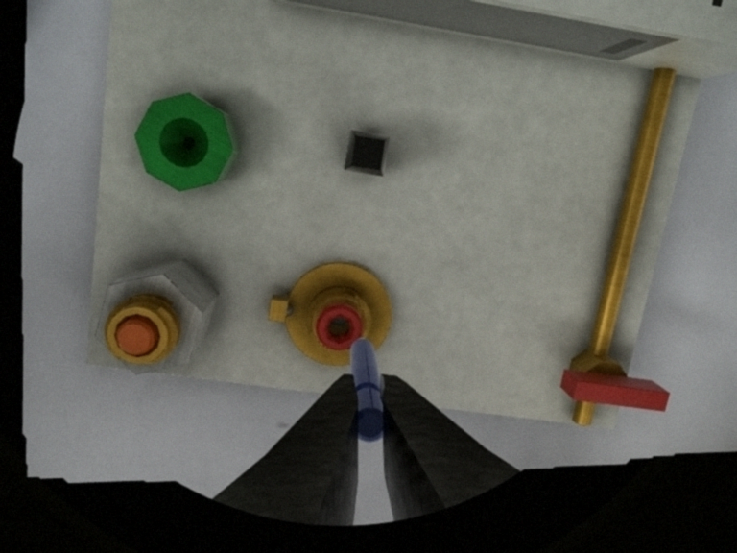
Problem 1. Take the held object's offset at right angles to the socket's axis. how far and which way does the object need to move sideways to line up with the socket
7.4 mm left
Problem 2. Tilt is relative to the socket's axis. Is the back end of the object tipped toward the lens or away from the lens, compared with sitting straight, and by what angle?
Toward the lens, 5°
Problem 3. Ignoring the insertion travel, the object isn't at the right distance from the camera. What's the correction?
Move it farther from the camera.
